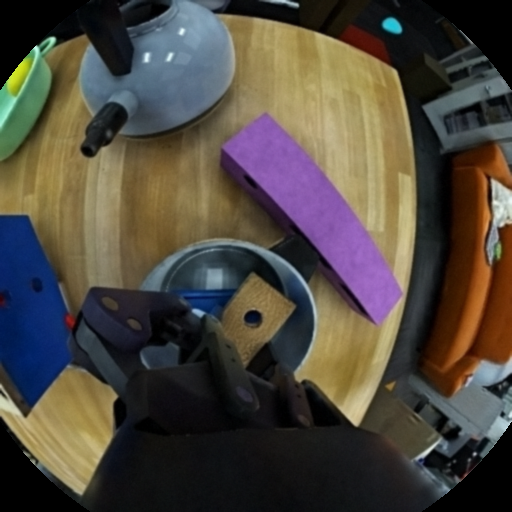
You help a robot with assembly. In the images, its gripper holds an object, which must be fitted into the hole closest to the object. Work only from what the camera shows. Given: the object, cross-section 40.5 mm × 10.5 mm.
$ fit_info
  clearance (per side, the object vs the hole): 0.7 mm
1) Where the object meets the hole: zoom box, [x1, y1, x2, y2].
[200, 200, 360, 360]
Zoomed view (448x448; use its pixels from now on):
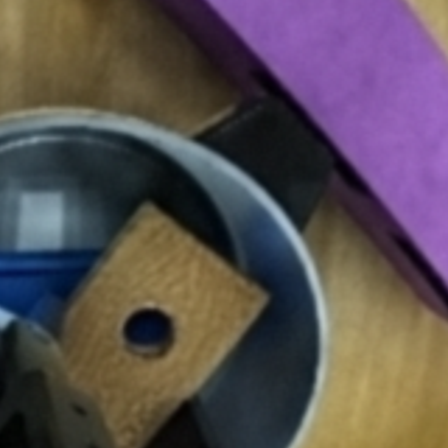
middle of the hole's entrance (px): [313, 136]
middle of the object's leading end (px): [209, 247]
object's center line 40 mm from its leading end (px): [115, 366]
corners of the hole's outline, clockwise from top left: [256, 79], [273, 80], [368, 191], [347, 183]
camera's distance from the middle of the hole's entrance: 16.1 cm
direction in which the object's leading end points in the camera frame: [0.61, -0.79, 0.06]
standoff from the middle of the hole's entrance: 40.9 mm
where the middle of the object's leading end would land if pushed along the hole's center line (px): [317, 134]
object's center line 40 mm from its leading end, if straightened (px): [102, 354]
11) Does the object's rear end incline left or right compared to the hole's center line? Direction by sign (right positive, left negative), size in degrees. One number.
7
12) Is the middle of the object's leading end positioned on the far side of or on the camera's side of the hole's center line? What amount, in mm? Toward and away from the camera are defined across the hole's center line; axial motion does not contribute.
Can't tell exactly from this view: somewhere between 15.0 mm to the camera's side and 1.0 mm to the camera's side. A closer look or another angle would help.
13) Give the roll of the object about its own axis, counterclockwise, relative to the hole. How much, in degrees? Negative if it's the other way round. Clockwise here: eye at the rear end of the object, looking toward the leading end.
10
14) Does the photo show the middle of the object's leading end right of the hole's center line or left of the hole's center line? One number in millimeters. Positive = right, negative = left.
0.3
